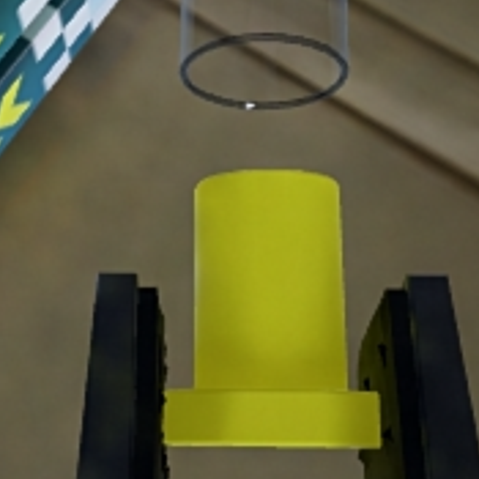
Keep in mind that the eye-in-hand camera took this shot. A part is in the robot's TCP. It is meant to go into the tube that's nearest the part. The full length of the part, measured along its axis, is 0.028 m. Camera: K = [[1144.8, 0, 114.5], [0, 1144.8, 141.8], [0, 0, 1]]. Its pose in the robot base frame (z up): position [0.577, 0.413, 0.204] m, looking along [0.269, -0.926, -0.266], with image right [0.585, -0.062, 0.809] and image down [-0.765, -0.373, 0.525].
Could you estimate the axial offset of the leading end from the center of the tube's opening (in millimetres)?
10.9
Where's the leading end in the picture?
(266, 184)
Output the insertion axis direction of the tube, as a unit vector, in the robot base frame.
[0.84, 0.00, -0.55]
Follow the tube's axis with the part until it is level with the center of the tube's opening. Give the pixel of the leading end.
(266, 96)
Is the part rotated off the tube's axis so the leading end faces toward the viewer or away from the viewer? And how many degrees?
7 degrees toward
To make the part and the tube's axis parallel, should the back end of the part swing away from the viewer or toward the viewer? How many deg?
7 degrees toward
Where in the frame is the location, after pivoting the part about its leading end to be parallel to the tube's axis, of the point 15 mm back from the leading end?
(266, 315)
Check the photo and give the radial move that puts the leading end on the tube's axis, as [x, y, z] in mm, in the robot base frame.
[-0.4, 5.3, -0.6]
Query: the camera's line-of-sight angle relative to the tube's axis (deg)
65
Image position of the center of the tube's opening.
(263, 76)
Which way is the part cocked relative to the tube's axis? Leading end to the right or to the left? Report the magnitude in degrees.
1 degree left
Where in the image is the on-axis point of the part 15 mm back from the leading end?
(269, 318)
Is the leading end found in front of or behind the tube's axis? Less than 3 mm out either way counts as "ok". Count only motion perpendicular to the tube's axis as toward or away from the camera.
behind
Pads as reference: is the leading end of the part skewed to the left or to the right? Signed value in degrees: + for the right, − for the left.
0
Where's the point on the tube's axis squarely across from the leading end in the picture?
(263, 168)
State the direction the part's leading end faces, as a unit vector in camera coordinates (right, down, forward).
[0.01, -0.97, 0.26]
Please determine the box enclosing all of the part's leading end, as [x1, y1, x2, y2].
[195, 168, 338, 199]
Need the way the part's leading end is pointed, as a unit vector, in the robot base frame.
[0.82, 0.12, -0.56]
